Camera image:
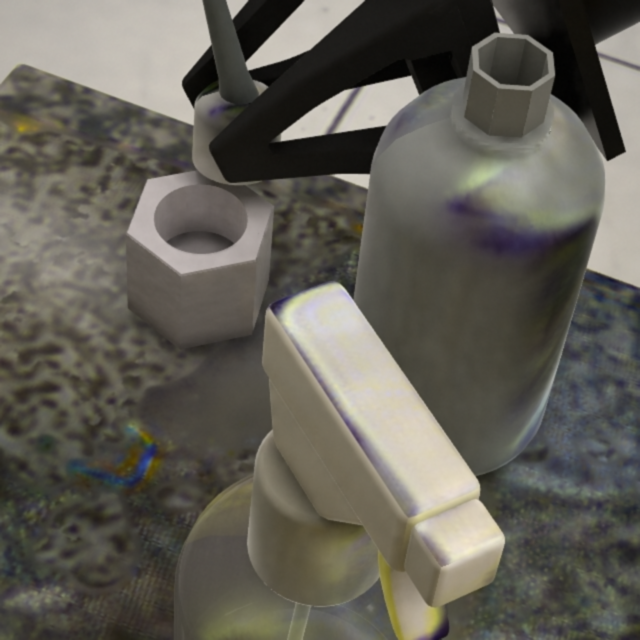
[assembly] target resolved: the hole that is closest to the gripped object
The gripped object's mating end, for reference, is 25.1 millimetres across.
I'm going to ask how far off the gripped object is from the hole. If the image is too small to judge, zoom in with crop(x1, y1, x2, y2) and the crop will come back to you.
crop(20, 0, 400, 380)
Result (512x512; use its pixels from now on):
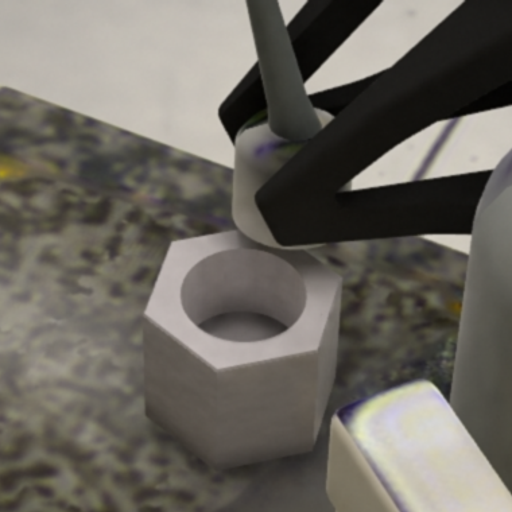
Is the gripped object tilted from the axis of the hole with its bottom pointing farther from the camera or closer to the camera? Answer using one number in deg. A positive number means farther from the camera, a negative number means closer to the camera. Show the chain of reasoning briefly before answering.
Bottom at (290, 213)
50 mm back along its center line: (305, 13)
If it were straight, that would be at (298, 36)
The difference has a component of 26.5 px farther from the camera
At about 3.36 px/mm, that's 26.5 / 3.36 = 7.9 mm
Its tail end leans asin(7.9 / 50) = 9° that way, so its bottom points closer to the camera
=> -9
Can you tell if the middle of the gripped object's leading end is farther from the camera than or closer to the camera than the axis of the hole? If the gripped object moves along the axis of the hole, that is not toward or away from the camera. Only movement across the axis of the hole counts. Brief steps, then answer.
Bottom at (290, 213), hole at (243, 294)
Gap along the axis ≈ 3.3 mm
Pushed straight in, it lands at (289, 224)
Its miss has a component of 71.8 px farther from the camera
Scale that way ≈ 3.45 px/mm
Offset = 71.8 / 3.45 = 20.8 mm
=> Farther
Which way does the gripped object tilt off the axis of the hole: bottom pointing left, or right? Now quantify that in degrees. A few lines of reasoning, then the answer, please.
Bottom at (290, 213)
50 mm back along its center line: (305, 13)
If it were straight, that would be at (298, 36)
The difference has a component of 6.3 px right
At about 5.04 px/mm, that's 6.3 / 5.04 = 1.2 mm
Its tail end leans asin(1.2 / 50) = 1° that way, so its bottom points left
=> Left, 1°
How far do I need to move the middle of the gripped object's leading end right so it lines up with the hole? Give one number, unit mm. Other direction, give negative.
-9.3
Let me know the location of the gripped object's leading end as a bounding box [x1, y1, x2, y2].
[231, 179, 348, 249]
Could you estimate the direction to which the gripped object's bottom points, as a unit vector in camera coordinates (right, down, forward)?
[-0.09, 0.74, 0.66]
